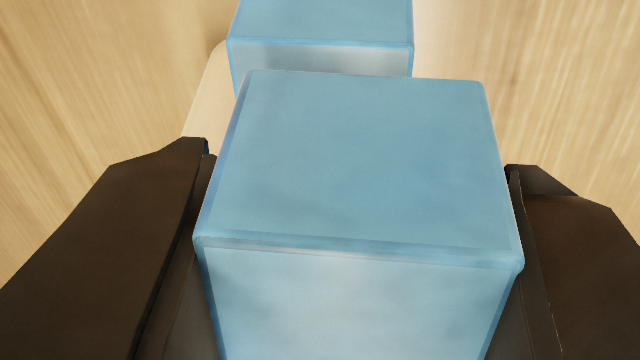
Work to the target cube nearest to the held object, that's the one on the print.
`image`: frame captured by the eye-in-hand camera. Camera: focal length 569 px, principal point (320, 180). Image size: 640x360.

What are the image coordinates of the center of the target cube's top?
(321, 117)
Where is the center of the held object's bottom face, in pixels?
(357, 164)
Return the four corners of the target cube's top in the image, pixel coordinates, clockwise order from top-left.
(222, 37), (418, 44), (401, 181), (246, 173)
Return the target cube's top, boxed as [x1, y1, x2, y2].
[222, 37, 418, 181]
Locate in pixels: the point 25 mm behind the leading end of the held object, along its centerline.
(349, 313)
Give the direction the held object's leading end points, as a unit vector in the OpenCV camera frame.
[0.08, -0.68, 0.73]
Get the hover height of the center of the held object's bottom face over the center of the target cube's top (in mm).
13.1 mm
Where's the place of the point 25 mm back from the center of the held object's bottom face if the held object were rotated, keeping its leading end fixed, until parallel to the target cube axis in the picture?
(345, 324)
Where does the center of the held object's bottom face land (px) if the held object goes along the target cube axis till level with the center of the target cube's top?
(361, 103)
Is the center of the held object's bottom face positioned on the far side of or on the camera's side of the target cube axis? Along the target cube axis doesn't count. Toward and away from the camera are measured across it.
camera's side
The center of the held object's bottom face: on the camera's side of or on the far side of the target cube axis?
camera's side
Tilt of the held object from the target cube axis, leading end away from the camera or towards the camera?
away
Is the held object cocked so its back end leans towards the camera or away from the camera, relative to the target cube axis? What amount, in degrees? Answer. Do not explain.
towards, 5 degrees
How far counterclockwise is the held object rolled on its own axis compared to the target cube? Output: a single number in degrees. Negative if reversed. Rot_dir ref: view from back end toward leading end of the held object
-1
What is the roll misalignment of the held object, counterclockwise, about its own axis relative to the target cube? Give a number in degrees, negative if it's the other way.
-1
